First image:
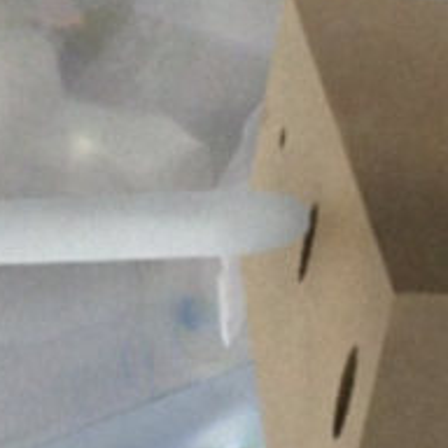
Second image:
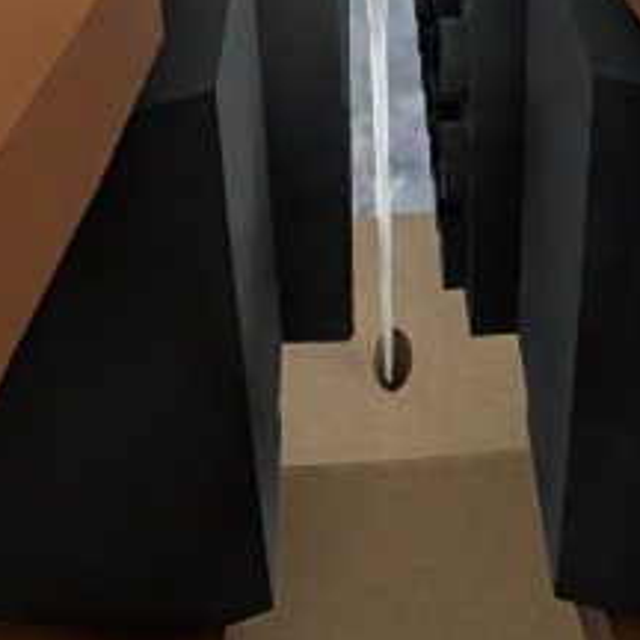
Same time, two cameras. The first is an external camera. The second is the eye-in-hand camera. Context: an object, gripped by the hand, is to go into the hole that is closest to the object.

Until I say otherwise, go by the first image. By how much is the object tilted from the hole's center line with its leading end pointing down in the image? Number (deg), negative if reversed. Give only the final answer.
-5.4
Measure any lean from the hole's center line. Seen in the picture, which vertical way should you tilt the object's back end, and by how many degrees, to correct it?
Up, 5.4°
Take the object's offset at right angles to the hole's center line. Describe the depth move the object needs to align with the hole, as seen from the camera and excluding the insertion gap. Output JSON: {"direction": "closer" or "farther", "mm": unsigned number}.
{"direction": "farther", "mm": 2.0}
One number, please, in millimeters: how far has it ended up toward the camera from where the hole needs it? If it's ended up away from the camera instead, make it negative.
+2.0 mm
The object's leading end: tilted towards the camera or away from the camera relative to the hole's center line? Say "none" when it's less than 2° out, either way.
towards
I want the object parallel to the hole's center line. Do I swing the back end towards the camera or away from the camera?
towards
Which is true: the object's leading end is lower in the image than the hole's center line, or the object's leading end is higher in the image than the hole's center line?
higher
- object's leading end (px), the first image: [309, 219]
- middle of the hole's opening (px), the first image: [308, 242]
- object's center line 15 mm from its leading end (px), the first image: [149, 226]
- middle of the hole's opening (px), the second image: [392, 359]
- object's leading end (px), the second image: [388, 375]
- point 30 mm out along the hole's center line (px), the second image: [374, 53]
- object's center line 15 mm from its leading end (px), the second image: [384, 219]
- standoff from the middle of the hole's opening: 0.5 mm
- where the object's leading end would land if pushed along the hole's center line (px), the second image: [389, 379]
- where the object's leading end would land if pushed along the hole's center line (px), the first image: [314, 220]
